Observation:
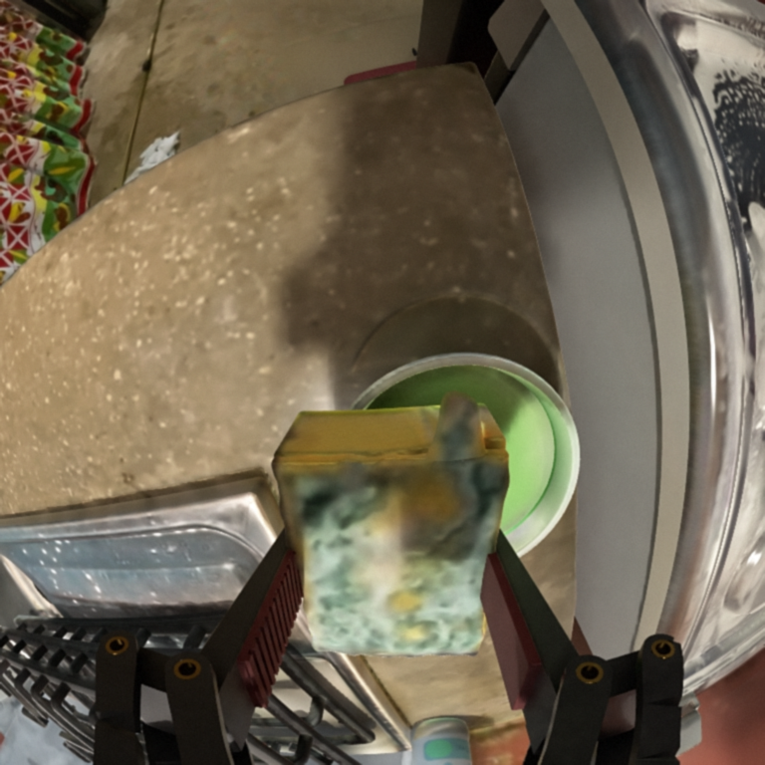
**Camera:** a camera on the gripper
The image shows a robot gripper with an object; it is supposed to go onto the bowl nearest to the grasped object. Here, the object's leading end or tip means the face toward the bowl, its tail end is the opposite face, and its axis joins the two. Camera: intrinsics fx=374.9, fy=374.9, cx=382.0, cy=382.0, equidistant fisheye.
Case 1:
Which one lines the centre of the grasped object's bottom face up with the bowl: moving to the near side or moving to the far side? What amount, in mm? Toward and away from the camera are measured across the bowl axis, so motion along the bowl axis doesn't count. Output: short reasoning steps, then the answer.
Leading end at [395, 511], bowl at [459, 486]
Gap along the axis ≈ 6.0 mm
Pushed straight on, it lands at [395, 504]
Its miss has a component of 7.0 px to the far side
Scale that way ≈ 1.87 px/mm
Offset = 7.0 / 1.87 = 3.7 mm
Answer: Near side, 3.7 mm

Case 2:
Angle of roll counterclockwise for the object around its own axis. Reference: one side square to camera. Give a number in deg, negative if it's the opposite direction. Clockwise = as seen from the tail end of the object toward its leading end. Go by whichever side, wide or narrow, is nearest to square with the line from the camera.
+1

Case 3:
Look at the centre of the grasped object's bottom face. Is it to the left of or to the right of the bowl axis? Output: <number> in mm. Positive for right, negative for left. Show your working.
Leading end at [395, 511], bowl at [459, 486]
Gap along the axis ≈ 6.0 mm
Pushed straight on, it lands at [395, 504]
Its miss has a component of 65.8 px left
Scale that way ≈ 2.25 px/mm
Offset = 65.8 / 2.25 = 29.2 mm
Answer: -29.2

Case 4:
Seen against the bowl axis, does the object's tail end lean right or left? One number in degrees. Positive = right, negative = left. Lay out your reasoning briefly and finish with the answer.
Leading end at [395, 511]
30 mm back along its center line: [395, 556]
If it were straight, that would be at [396, 556]
The difference has a component of 0.7 px left
At about 2.71 px/mm, that's 0.7 / 2.71 = 0.3 mm
Its tail end leans asin(0.3 / 30) = 1° that way, so its leading end points right
Answer: -1

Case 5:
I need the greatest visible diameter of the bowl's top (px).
259 px

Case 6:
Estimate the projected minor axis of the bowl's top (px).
220 px

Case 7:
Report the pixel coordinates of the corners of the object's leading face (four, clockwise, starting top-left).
[298, 406], [487, 402], [470, 585], [324, 588]

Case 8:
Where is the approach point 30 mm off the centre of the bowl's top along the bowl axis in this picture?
[471, 526]

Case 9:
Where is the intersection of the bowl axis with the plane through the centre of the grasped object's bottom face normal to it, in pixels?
[461, 493]
